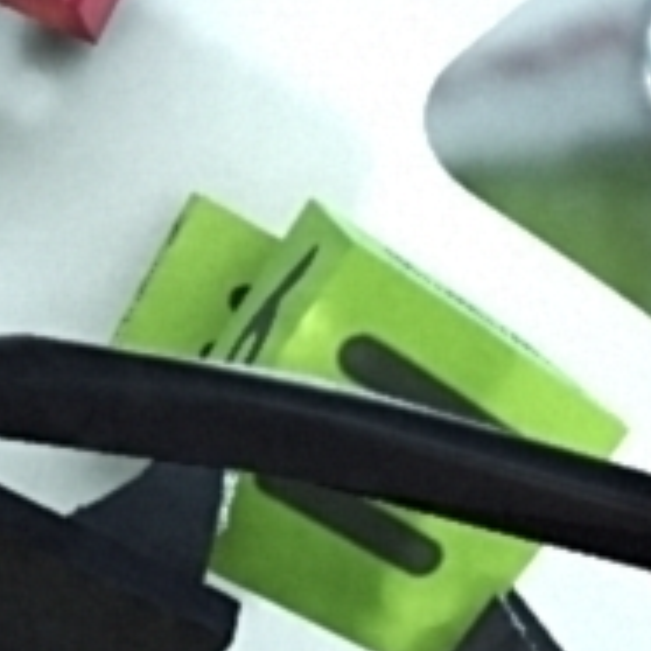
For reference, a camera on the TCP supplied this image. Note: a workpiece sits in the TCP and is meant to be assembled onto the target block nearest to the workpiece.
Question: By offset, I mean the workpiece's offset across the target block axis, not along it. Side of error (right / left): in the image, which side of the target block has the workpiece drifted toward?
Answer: Right
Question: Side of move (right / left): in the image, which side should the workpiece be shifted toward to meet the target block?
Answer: Left
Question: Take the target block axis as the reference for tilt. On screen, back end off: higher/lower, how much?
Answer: Lower, 6°
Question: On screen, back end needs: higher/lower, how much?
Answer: Higher, 6°
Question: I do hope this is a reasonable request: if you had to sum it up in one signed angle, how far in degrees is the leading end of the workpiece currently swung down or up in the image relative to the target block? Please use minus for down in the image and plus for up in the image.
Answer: +6°
